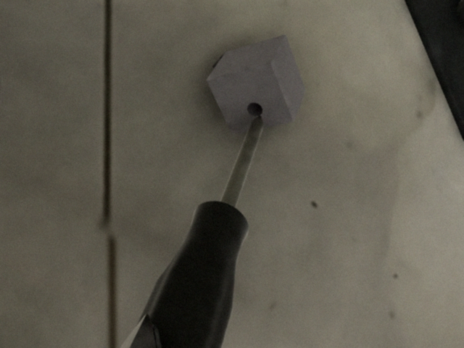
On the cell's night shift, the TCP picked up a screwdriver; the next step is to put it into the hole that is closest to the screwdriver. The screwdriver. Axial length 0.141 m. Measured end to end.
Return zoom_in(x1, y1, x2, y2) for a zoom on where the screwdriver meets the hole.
zoom_in(220, 70, 320, 170)
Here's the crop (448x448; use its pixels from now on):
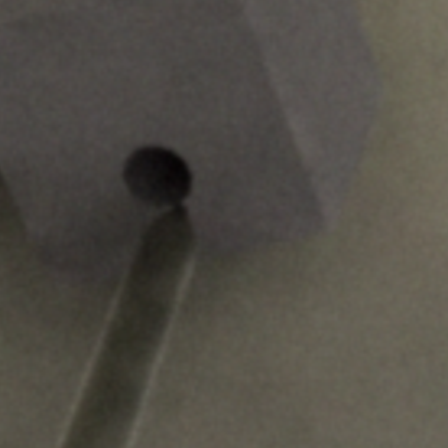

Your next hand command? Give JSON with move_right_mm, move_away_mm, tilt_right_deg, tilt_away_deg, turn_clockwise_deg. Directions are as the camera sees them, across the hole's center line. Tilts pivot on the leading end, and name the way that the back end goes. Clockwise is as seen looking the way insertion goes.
{"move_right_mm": -3.1, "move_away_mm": 0.1, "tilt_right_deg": -2, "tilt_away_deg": 4, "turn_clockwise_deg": 0}
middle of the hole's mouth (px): (157, 177)
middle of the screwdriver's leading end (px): (180, 209)
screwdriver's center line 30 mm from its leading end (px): (110, 402)
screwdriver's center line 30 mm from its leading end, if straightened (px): (86, 414)
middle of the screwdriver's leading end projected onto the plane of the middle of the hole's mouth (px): (189, 191)
